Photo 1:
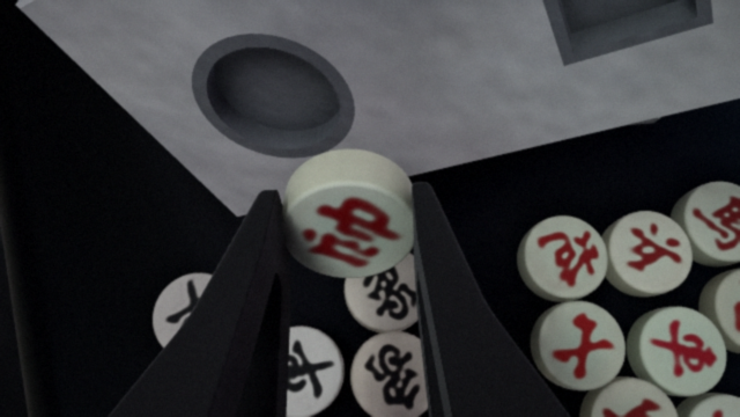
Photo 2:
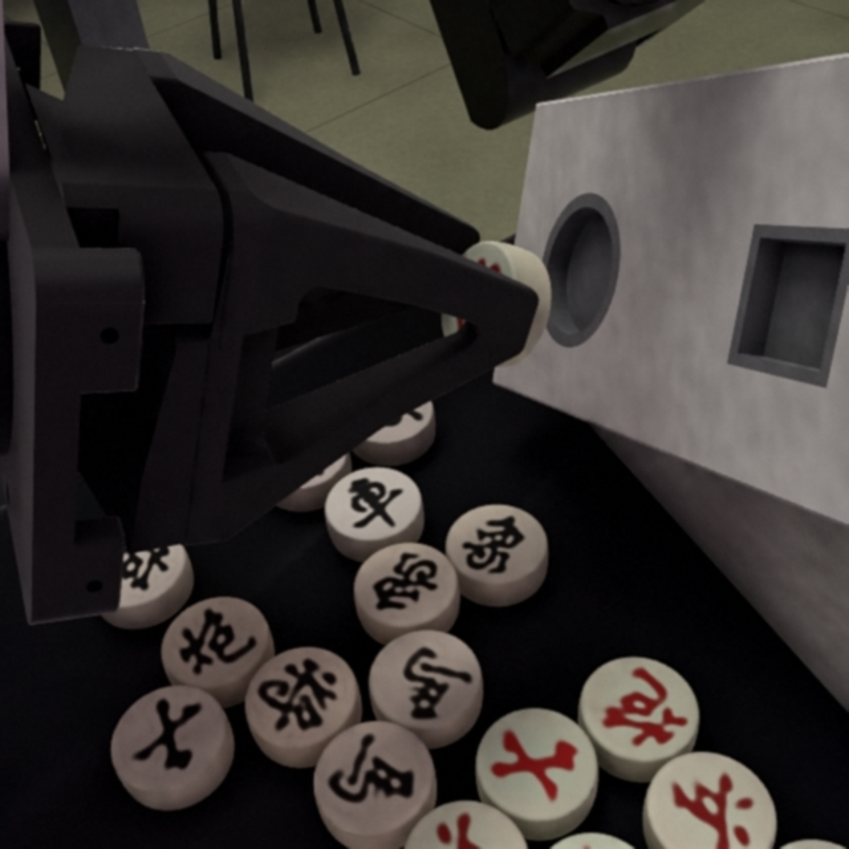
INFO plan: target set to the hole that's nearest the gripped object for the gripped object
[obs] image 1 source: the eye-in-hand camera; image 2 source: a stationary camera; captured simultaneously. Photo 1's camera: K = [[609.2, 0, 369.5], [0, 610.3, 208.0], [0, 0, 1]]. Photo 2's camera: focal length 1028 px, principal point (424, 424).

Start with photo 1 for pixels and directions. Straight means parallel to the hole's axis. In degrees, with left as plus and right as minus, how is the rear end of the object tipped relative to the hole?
-5°
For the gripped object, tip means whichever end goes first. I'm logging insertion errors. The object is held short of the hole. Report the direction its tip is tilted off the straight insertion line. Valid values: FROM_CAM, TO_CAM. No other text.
FROM_CAM
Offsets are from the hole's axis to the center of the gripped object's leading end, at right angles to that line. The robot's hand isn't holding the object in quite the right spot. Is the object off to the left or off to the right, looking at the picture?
It's off to the right.
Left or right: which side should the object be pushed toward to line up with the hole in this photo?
left
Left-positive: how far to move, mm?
21.0 mm
